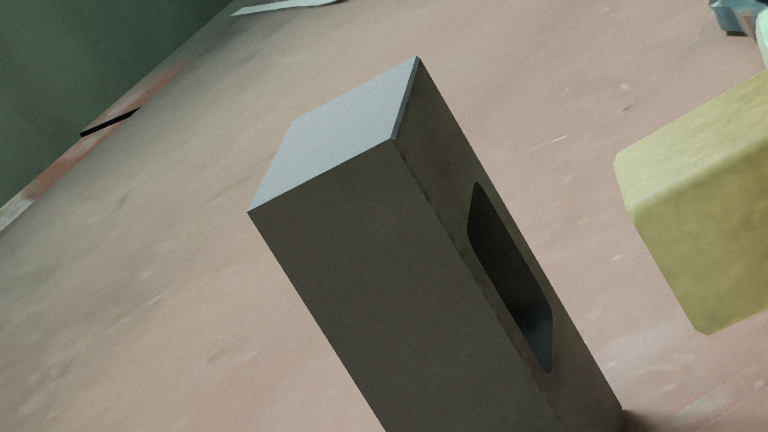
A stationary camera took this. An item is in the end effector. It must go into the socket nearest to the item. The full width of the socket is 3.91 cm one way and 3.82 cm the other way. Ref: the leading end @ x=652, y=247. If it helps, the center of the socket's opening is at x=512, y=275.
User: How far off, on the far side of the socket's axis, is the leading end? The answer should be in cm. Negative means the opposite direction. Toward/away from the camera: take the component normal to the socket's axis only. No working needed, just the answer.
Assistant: +1.2
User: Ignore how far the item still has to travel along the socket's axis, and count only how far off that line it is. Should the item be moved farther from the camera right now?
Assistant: No
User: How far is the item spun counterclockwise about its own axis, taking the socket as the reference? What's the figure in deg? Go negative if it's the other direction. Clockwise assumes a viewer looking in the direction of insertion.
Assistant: +4
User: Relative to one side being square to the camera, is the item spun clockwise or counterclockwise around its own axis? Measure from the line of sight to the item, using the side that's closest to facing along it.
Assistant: Counterclockwise
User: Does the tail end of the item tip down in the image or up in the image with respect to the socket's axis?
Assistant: Up
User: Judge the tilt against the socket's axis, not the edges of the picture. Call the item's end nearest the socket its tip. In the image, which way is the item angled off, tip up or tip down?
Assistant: Tip down
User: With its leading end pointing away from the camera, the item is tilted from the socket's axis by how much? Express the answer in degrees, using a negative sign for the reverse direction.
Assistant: -3
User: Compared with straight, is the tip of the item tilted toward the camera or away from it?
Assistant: The tip is tilted 3° toward the camera.
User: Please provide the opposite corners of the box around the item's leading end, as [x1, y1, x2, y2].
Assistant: [606, 155, 700, 345]
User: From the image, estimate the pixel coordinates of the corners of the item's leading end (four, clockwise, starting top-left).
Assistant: x=606, y=155, x=676, y=275, x=700, y=345, x=625, y=215
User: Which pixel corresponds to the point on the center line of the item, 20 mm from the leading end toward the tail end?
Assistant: x=731, y=206
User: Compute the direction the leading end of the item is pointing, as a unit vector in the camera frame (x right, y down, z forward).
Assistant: [-0.86, 0.46, 0.22]
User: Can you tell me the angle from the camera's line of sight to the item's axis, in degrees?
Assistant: 85°
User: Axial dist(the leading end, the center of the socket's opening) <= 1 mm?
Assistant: No
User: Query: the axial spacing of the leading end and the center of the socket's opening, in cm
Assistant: 3.0 cm
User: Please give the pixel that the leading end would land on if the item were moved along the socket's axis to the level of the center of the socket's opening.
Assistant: x=536, y=301
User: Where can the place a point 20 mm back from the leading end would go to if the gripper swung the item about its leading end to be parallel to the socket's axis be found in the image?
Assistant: x=733, y=209
